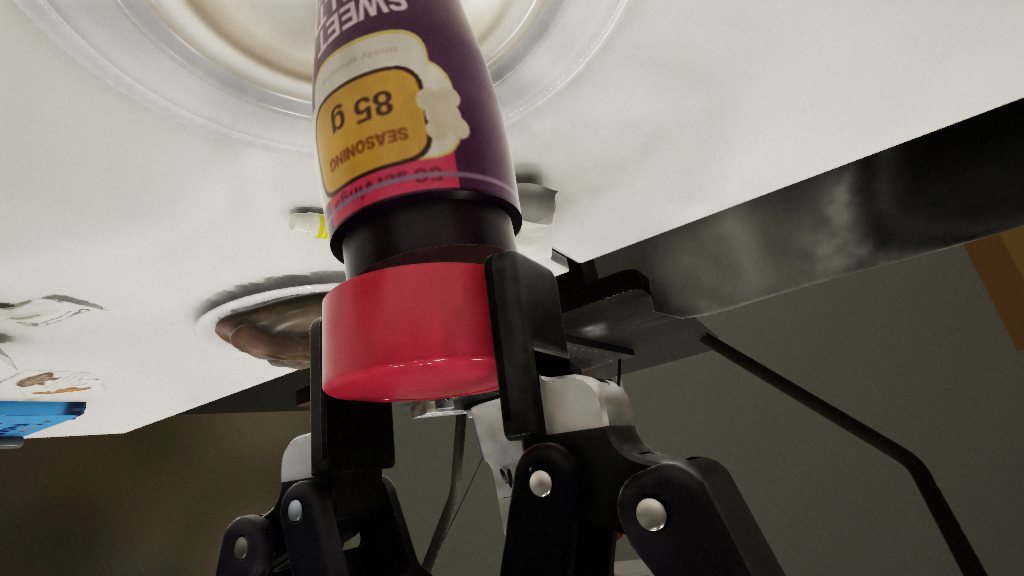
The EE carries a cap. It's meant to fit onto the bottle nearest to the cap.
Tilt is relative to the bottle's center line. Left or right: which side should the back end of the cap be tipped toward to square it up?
Right

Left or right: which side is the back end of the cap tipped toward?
Left

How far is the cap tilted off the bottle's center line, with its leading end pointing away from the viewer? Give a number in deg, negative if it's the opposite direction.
1

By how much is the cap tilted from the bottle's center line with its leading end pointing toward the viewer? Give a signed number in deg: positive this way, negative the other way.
-1
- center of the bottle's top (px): (436, 281)
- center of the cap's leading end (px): (431, 301)
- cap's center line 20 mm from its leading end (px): (436, 383)
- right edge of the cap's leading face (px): (532, 292)
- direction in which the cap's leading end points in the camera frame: [-0.12, -0.94, 0.32]
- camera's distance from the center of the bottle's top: 13.1 cm
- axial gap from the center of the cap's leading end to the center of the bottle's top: 5 mm
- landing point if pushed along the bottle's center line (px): (428, 283)
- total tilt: 5 degrees
